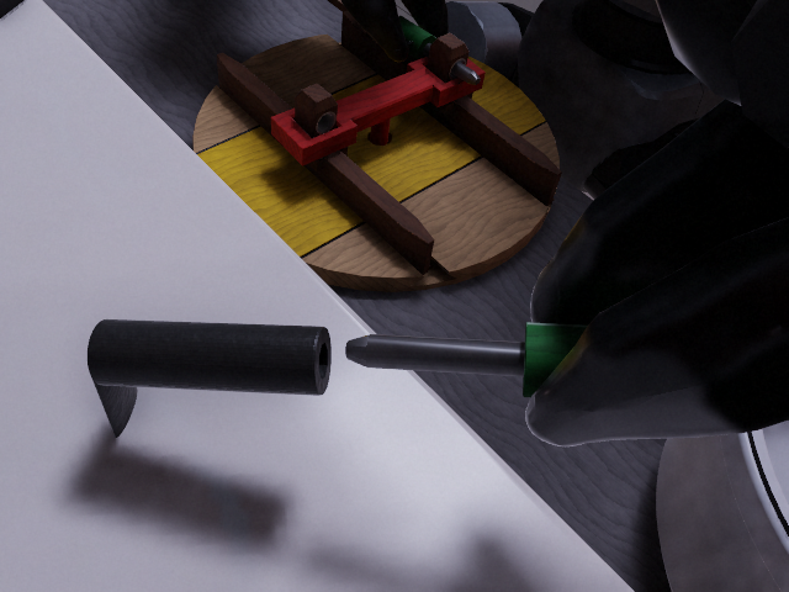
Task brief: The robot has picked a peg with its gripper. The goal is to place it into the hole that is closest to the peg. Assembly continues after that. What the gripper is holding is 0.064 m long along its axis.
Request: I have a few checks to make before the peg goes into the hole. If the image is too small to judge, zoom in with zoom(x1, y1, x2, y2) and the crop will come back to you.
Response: zoom(240, 210, 500, 470)
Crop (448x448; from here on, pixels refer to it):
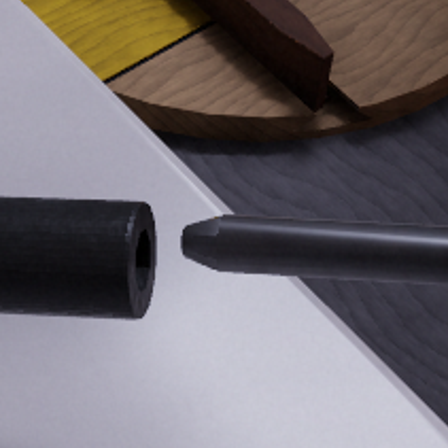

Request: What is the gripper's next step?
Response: Shift the peg 2.8 mm down in the image and 5.1 mm away from the camera. Then guide it straight in.

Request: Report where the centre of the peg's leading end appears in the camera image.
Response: (183, 240)

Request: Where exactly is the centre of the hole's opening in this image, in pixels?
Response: (143, 260)

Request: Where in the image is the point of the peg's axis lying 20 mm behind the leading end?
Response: (339, 249)

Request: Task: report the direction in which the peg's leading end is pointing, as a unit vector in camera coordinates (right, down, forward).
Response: [-0.99, -0.04, 0.16]

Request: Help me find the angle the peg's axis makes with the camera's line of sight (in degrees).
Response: 78°

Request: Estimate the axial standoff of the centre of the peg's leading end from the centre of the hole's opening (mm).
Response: 6.5 mm

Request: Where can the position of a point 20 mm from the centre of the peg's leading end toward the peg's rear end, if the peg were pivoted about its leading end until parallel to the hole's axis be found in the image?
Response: (339, 246)

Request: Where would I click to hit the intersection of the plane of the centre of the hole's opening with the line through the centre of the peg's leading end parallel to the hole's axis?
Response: (134, 239)
